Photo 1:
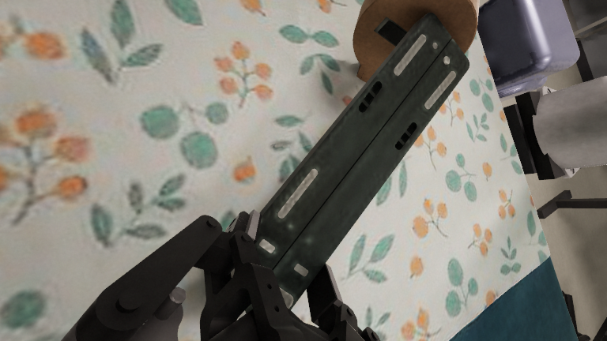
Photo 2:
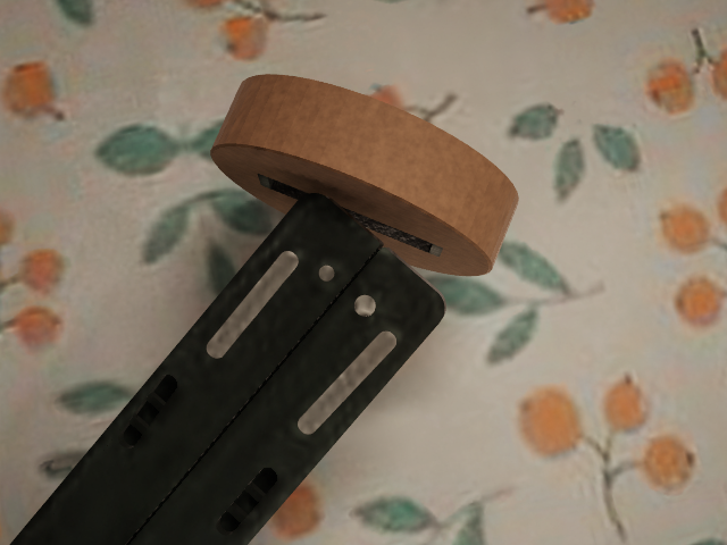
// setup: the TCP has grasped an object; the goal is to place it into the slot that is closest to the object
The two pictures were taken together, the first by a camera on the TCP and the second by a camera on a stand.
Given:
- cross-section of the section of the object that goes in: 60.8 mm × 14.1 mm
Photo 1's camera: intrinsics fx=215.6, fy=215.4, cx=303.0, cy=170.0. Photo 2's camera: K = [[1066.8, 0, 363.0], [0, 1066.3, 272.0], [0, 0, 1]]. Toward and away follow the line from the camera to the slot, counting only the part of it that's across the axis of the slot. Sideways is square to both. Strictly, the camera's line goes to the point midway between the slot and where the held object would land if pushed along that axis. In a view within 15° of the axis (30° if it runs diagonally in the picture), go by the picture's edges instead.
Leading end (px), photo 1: [445, 41]
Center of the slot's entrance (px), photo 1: [407, 44]
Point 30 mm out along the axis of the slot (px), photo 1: [402, 68]
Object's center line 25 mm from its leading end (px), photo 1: [429, 61]
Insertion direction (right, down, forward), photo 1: [0.28, -0.92, 0.27]
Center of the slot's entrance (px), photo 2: [349, 215]
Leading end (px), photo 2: [384, 244]
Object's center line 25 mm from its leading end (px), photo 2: [335, 302]
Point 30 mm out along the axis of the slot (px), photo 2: [317, 292]
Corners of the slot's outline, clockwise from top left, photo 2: [267, 177], [432, 244], [429, 252], [270, 188]
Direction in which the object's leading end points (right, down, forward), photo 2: [0.64, -0.76, -0.09]
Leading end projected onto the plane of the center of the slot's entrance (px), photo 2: [396, 215]
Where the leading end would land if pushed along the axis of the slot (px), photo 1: [446, 32]

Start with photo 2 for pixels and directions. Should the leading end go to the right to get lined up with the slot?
No

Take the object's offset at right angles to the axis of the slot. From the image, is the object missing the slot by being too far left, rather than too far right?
No

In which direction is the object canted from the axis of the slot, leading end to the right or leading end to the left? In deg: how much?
Right, 17.5°

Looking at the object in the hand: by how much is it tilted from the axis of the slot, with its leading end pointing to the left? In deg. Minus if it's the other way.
-17.5

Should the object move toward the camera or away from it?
away

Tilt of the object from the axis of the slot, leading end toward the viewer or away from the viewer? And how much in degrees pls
Toward, 15.0°

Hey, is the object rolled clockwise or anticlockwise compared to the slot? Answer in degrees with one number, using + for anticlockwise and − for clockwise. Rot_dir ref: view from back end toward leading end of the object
0.8

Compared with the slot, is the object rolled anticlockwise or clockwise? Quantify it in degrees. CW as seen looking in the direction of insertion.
Anticlockwise, 0.8°
